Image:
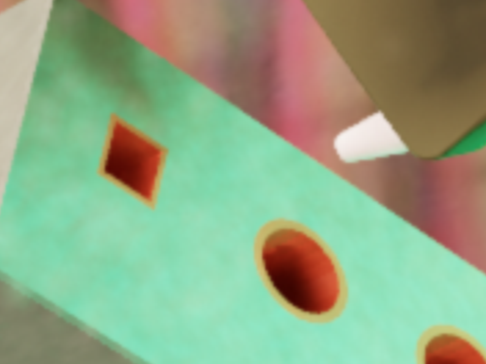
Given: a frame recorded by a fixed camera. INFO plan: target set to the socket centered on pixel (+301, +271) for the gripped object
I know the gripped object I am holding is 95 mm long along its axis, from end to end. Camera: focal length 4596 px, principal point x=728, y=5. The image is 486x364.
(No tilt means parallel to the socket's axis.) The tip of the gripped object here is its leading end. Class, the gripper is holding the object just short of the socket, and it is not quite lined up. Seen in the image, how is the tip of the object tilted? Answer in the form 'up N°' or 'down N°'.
up 6°
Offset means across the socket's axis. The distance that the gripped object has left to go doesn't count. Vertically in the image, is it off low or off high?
High
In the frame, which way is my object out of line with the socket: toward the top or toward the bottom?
top
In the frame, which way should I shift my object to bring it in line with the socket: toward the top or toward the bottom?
bottom
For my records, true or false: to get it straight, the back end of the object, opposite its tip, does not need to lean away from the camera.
True
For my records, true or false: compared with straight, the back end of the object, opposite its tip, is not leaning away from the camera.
False
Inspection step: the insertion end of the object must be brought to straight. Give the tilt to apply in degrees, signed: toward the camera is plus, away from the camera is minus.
-12°
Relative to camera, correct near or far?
Far
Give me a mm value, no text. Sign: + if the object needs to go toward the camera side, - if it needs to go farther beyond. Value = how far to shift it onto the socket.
-3.0
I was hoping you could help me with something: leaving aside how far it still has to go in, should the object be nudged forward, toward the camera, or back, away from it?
back
